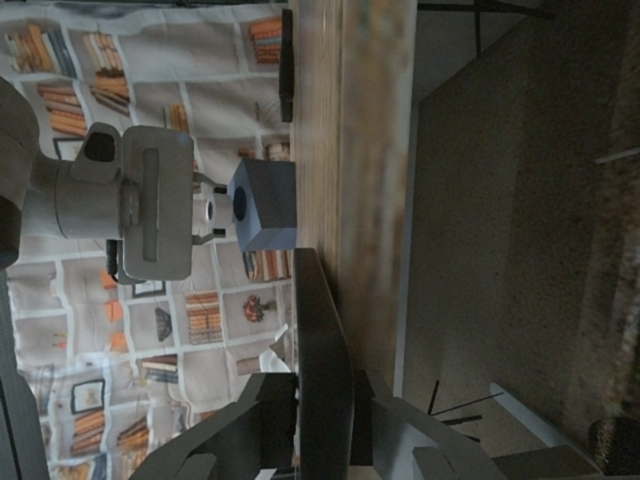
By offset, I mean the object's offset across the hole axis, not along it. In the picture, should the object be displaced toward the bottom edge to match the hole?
No
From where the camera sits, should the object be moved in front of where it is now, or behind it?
in front
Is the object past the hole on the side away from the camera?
Yes
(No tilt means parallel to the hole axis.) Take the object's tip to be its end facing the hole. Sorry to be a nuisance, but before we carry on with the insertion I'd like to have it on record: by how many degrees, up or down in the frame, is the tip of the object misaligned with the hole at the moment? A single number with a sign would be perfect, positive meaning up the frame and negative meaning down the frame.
-3°
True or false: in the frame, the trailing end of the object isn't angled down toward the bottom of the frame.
True
